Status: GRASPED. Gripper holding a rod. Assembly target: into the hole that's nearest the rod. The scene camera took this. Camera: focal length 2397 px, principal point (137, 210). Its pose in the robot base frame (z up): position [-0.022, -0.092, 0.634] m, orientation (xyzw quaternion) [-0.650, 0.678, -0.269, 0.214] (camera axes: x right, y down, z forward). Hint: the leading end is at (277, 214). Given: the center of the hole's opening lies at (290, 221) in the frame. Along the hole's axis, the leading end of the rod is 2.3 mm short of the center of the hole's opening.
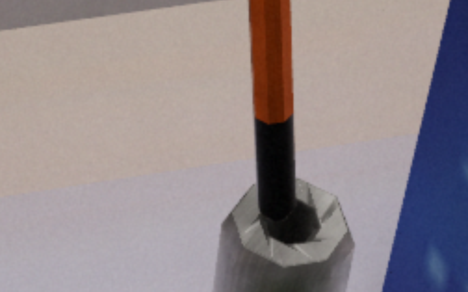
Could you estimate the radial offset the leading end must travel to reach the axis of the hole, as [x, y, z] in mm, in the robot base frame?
[0.3, -2.9, 0.0]
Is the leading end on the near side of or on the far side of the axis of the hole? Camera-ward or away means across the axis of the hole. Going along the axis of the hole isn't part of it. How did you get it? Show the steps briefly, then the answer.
Leading end at (277, 214), hole at (290, 221)
Gap along the axis ≈ 2.3 mm
Pushed straight in, it lands at (275, 222)
Its miss has a component of 3.9 px to the near side
Scale that way ≈ 4.0 px/mm
Offset = 3.9 / 4.0 = 1.0 mm
Answer: Near side
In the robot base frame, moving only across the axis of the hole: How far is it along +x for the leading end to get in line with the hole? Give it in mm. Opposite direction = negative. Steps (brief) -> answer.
Move right ≈ 2.7 mm, along [-0.23, -0.97, 0.00]
Move to the far side ≈ 1.0 mm, along [0.97, -0.23, 0.00]
x: 2.7 × -0.23 + 1.0 × 0.97 = 0.3 mm
Answer: 0.3
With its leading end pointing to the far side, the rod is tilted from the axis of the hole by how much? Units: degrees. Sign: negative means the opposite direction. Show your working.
Leading end at (277, 214)
30 mm back along its center line: (273, 100)
If it were straight, that would be at (294, 107)
The difference has a component of 4.8 px to the far side
At about 4.05 px/mm, that's 4.8 / 4.05 = 1.2 mm
Its top leans asin(1.2 / 30) = 2° that way, so its leading end points to the near side
Answer: -2
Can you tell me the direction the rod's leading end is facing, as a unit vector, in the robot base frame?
[-0.07, -0.12, -0.99]
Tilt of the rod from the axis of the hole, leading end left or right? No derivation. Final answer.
Right
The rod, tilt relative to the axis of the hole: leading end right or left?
Right
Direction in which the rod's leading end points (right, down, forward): [0.07, 0.69, 0.72]
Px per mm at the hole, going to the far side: 4.0
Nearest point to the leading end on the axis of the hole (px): (291, 213)
